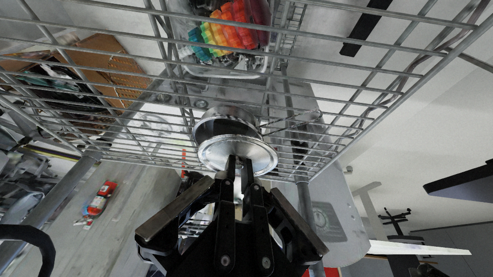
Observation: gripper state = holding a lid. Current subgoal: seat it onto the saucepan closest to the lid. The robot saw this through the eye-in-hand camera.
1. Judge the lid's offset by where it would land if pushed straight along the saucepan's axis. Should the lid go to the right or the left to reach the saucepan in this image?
The left

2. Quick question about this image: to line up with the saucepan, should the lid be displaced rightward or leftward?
It should be displaced leftward.
